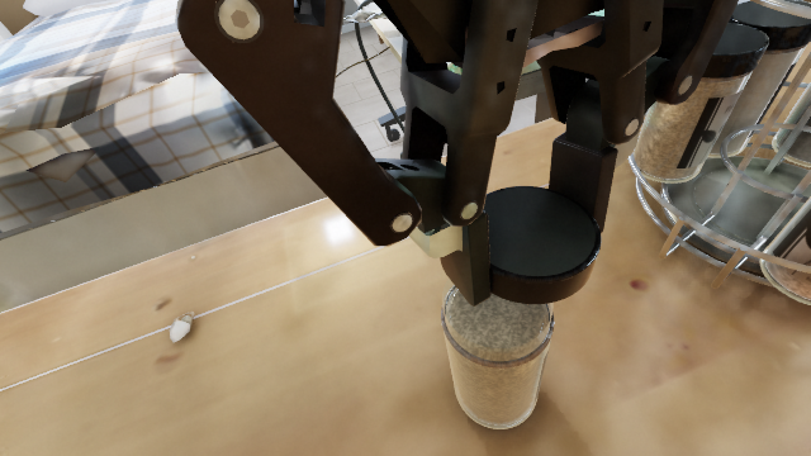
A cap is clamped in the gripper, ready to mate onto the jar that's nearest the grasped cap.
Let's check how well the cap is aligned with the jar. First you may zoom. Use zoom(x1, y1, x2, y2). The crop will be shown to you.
zoom(380, 170, 630, 420)
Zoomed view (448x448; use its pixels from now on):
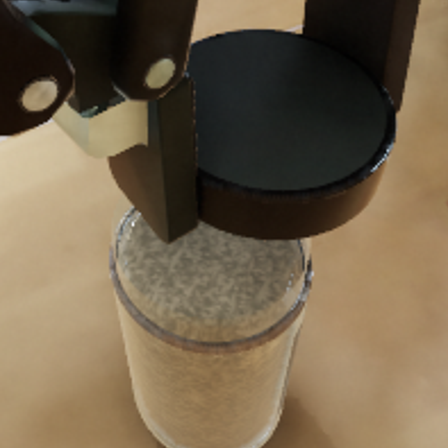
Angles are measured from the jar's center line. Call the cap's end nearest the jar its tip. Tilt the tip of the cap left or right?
Right
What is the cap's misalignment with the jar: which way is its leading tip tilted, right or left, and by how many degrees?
Left, 2 degrees
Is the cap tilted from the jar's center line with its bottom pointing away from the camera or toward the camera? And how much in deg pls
Toward, 2°
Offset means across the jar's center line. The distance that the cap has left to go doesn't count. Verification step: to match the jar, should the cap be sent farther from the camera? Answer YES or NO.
NO
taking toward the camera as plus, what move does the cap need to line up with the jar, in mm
+12 mm
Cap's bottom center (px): x=259, y=145
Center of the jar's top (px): x=207, y=228
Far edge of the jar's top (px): x=213, y=152
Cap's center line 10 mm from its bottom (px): x=265, y=111
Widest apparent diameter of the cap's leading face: 237 px
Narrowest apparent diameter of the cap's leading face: 169 px
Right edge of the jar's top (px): x=311, y=239
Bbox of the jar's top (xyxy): [111, 152, 310, 319]
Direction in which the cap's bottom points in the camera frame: [0.12, 0.70, 0.71]
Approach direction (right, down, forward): [0.17, 0.68, 0.72]
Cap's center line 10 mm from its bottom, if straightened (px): x=263, y=112
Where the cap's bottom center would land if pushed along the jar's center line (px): x=255, y=187
